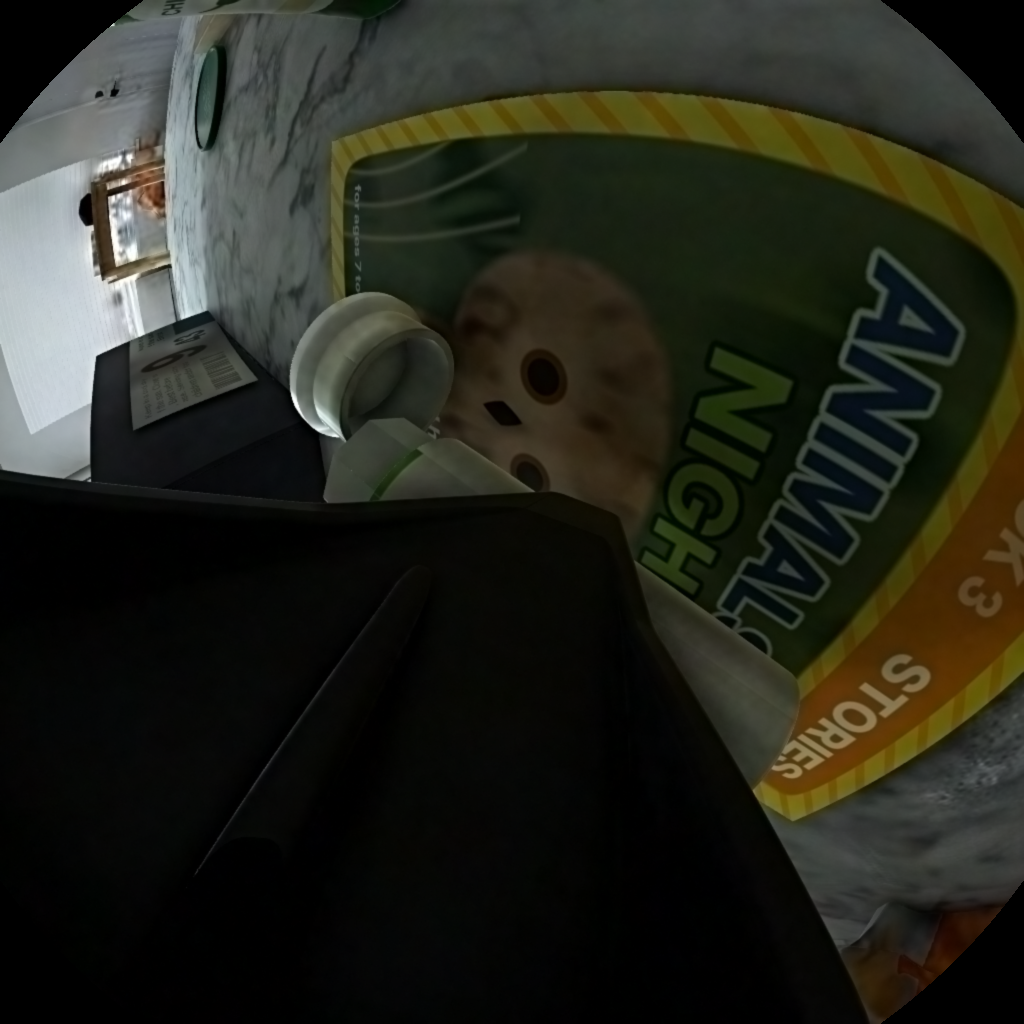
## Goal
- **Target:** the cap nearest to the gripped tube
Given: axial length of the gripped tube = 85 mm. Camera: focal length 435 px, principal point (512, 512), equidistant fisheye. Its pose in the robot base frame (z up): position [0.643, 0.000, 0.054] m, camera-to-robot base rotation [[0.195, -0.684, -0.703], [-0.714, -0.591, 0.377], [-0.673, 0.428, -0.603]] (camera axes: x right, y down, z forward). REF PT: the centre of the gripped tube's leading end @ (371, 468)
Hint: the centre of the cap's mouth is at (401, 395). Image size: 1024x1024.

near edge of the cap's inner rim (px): (368, 362)
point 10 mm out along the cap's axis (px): (433, 418)
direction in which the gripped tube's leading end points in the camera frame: [-0.77, -0.55, 0.33]
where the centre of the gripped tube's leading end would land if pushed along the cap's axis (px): (361, 459)
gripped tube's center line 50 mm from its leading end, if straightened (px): (566, 640)
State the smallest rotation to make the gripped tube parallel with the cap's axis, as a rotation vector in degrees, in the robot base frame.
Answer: [-3, 0, 0]
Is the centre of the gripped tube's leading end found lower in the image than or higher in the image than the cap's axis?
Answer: lower
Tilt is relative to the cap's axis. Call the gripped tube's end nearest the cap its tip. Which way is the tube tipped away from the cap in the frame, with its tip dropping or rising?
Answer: dropping
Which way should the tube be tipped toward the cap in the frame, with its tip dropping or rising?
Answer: rising
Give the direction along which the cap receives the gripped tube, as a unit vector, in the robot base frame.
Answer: [0.00, 1.00, 0.03]
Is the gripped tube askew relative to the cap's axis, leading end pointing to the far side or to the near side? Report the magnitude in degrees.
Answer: near side, 1.8°
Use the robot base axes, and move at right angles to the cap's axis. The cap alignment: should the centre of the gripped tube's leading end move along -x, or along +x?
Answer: +x
